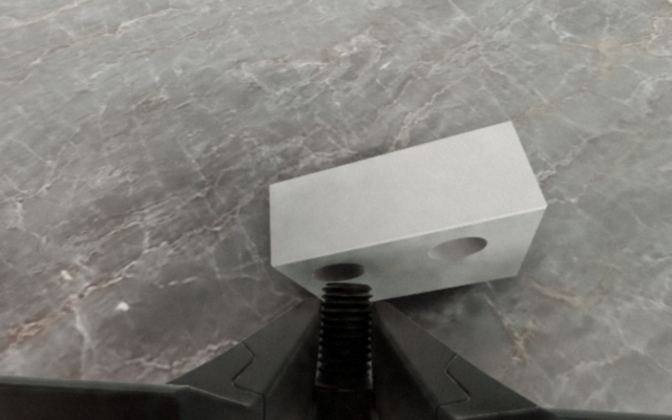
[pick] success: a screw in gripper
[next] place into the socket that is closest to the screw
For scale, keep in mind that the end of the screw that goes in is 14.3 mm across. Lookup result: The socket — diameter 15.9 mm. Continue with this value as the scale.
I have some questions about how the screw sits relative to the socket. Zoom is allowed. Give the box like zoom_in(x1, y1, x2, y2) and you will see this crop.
zoom_in(240, 170, 490, 420)
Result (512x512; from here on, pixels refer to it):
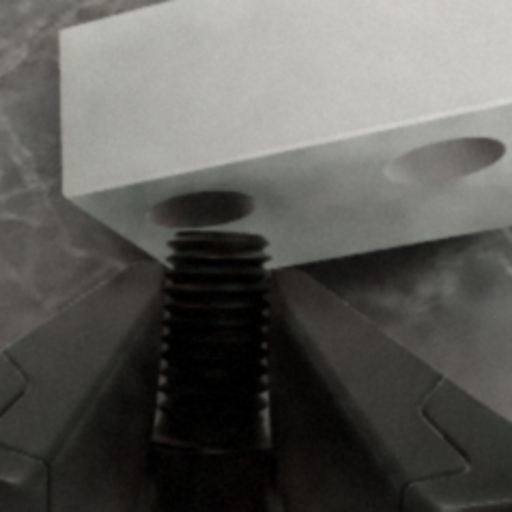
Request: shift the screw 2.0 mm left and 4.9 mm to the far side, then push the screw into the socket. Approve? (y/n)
No. Tilt the screw's back end 9.6° right and 13.1° to the near side, pivoting on its leading end. Then make that move, and guide it straight in.
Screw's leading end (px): (219, 233)
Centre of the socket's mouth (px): (202, 210)
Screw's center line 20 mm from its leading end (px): (212, 393)
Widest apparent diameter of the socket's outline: 111 px
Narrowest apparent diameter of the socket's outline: 36 px
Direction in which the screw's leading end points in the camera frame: [0.05, -0.97, 0.26]
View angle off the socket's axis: 71.4°
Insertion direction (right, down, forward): [-0.10, -0.88, 0.47]
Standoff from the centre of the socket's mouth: 5.1 mm
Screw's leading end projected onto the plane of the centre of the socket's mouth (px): (215, 197)
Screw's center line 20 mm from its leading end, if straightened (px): (238, 393)
